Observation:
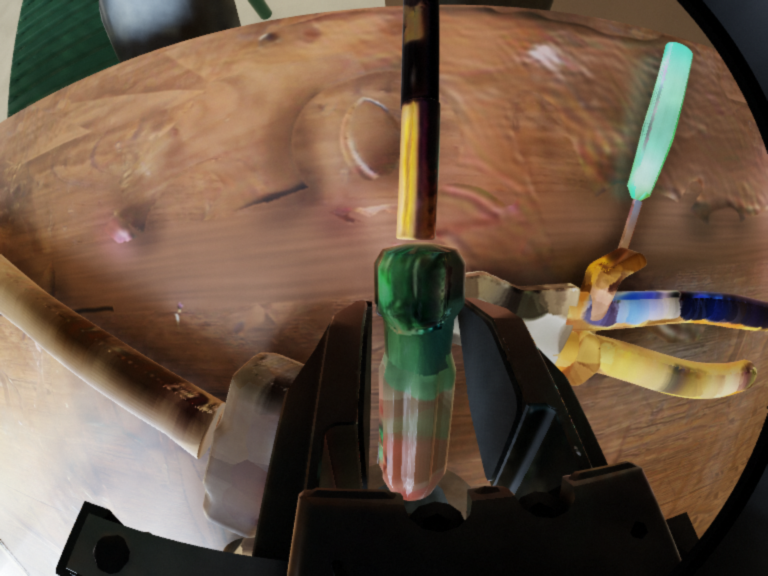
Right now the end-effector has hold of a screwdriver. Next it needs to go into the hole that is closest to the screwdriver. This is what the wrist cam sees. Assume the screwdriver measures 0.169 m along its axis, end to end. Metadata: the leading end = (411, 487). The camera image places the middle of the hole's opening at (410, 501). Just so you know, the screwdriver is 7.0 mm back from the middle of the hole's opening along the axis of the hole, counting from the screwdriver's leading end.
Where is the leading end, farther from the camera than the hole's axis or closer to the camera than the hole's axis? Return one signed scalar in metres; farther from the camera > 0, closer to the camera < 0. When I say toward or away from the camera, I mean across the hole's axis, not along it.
0.0005

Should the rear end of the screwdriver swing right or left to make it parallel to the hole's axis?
right

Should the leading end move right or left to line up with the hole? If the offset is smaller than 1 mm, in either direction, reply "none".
none
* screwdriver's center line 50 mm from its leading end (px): (419, 360)
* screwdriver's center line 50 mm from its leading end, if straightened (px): (428, 360)
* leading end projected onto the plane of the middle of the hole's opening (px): (409, 500)
